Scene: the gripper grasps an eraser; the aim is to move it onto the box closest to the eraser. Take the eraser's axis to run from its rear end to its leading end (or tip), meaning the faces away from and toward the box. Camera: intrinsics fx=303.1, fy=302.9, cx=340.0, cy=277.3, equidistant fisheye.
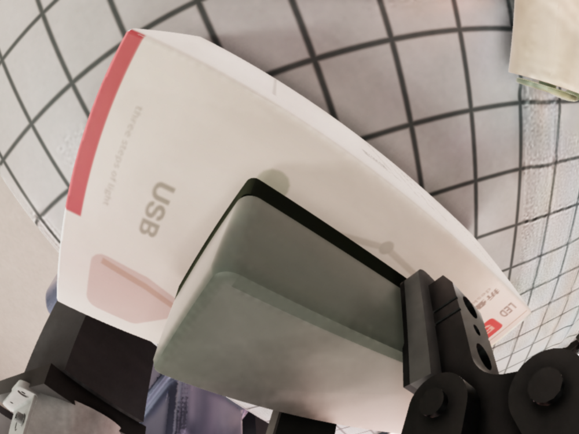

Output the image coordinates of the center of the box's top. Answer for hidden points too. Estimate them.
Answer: (339, 319)
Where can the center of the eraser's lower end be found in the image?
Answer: (357, 318)
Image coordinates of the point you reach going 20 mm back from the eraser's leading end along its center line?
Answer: (363, 371)
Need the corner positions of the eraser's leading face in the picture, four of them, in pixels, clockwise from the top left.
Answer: (252, 173), (485, 334), (402, 379), (177, 287)
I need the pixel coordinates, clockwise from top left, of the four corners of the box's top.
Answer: (121, 23), (534, 313), (409, 404), (56, 305)
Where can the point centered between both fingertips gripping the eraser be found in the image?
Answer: (366, 345)
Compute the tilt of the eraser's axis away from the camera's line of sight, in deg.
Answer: 54
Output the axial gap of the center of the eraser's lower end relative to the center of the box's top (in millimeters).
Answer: 7.7
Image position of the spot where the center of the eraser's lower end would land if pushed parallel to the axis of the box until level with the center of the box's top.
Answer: (352, 302)
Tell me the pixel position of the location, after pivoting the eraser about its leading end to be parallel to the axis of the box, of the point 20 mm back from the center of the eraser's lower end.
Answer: (371, 368)
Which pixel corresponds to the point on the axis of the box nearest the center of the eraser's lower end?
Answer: (343, 335)
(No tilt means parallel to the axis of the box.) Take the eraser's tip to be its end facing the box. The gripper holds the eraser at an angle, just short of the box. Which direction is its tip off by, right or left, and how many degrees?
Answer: Right, 8 degrees
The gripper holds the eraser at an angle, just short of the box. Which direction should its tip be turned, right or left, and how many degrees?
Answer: Left, 8 degrees
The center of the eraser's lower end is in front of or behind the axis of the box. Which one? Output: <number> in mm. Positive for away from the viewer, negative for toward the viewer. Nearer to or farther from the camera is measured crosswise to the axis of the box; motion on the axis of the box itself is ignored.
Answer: -7.3
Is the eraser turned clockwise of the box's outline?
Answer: Yes.
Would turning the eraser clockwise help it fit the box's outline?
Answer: No.
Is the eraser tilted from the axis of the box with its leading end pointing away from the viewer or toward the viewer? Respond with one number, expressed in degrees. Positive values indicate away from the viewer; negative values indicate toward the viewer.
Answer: -2
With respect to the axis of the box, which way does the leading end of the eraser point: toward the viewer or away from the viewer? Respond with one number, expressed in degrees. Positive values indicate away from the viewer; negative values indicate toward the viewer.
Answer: -2
